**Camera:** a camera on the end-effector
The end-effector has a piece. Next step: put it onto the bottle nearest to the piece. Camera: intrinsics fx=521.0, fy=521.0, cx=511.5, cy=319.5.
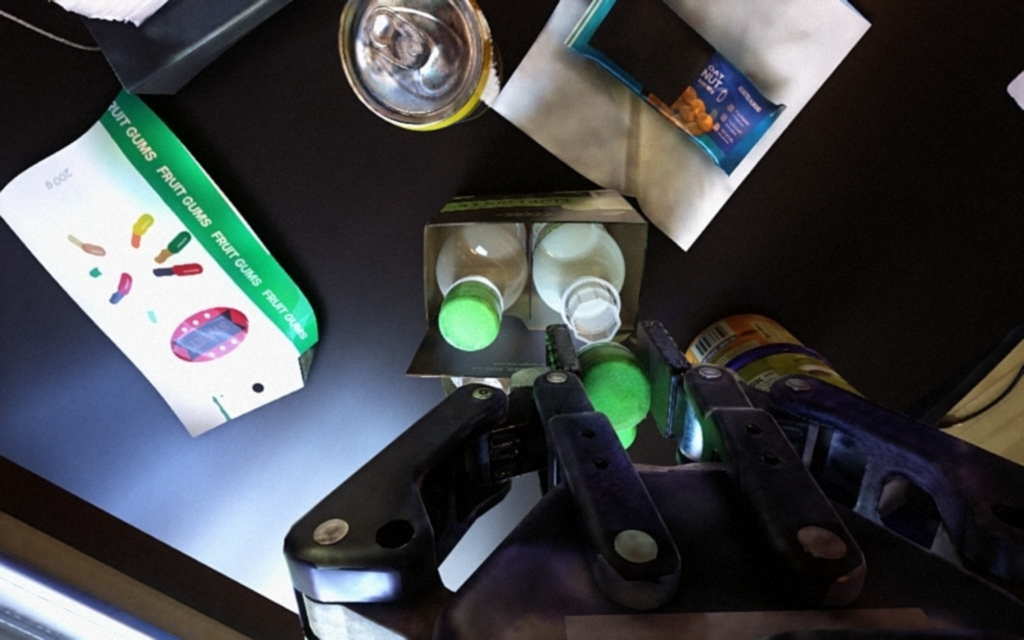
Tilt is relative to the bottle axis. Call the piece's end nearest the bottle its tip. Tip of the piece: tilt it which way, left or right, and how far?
5° to the right
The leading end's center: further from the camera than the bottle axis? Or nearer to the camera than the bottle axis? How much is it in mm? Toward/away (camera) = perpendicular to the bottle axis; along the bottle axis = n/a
1.3 mm further
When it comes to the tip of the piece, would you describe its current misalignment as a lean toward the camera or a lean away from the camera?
Away
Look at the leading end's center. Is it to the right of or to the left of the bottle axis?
left
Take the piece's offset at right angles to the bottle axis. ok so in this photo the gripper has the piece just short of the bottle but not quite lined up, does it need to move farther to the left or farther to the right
farther to the right
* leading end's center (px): [602, 378]
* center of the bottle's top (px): [595, 322]
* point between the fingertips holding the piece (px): [602, 349]
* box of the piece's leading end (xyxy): [563, 340, 641, 415]
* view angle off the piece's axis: 19 degrees
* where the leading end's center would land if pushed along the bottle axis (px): [587, 327]
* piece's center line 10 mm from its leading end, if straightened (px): [606, 394]
